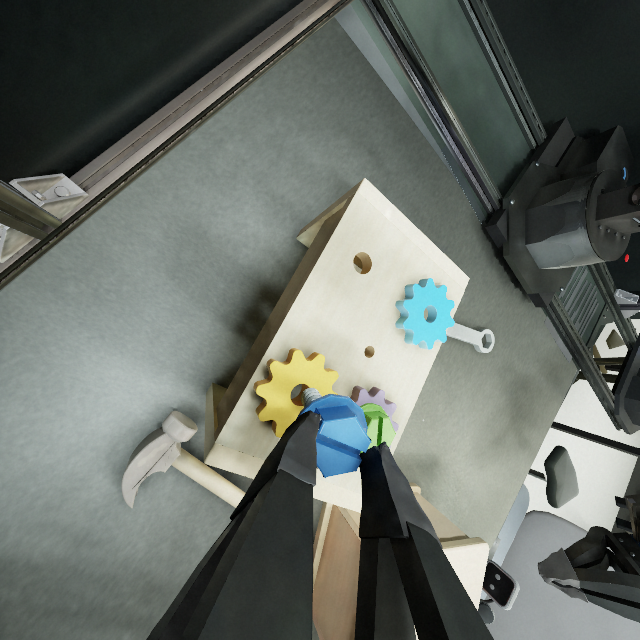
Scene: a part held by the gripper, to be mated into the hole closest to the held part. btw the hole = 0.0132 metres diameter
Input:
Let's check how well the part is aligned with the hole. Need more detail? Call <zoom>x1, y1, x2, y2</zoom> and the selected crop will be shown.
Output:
<zoom>270, 340, 370, 440</zoom>
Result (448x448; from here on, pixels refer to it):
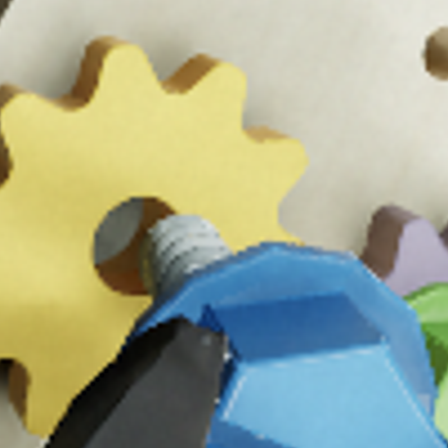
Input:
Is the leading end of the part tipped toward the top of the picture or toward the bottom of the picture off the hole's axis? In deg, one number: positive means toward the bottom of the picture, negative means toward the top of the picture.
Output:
-3
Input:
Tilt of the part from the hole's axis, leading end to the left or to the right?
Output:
right
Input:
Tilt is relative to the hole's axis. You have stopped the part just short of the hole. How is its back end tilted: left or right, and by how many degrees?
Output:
Left, 9°
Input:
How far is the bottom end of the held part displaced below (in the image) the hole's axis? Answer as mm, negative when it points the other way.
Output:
1.2
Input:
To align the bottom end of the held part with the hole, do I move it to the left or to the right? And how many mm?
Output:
left, 4.7 mm
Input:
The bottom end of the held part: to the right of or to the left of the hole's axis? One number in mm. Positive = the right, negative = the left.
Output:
4.7
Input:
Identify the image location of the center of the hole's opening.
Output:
[139, 245]
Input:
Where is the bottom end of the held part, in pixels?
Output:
[176, 253]
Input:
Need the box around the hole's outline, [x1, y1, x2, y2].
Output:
[92, 196, 185, 295]
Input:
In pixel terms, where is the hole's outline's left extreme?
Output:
[91, 252]
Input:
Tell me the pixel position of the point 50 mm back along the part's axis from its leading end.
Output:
[290, 442]
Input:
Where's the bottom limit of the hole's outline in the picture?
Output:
[139, 295]
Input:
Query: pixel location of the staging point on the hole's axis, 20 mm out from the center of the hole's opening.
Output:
[196, 294]
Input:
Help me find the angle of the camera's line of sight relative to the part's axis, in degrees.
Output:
24 degrees
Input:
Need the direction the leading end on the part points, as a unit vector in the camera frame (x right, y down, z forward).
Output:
[-0.26, -0.08, 0.96]
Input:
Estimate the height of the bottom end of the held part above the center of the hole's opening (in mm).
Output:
1.6 mm
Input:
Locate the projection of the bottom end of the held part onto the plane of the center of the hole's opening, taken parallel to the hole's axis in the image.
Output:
[172, 249]
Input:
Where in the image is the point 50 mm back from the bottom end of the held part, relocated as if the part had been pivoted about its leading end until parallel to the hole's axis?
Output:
[367, 407]
